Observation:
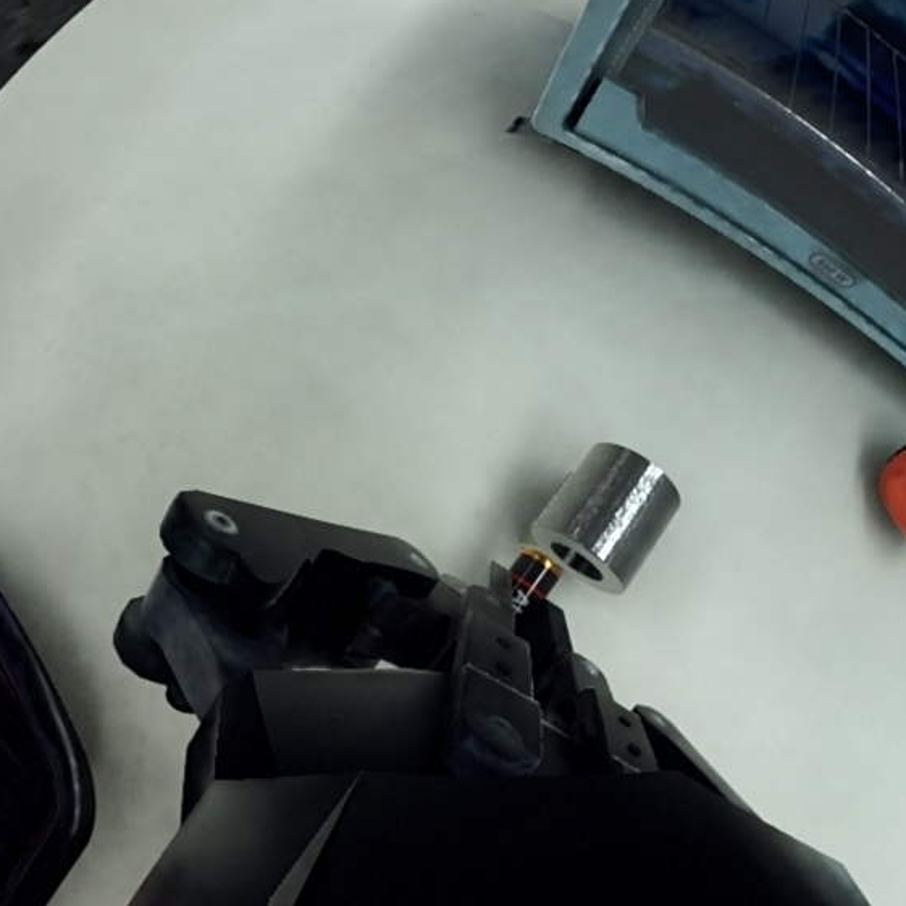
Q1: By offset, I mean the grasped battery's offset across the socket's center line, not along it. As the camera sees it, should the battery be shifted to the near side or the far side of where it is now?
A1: the far side
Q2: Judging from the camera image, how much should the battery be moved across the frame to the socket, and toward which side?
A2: 8 mm toward the right
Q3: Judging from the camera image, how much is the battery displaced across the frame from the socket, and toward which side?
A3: 8 mm toward the left
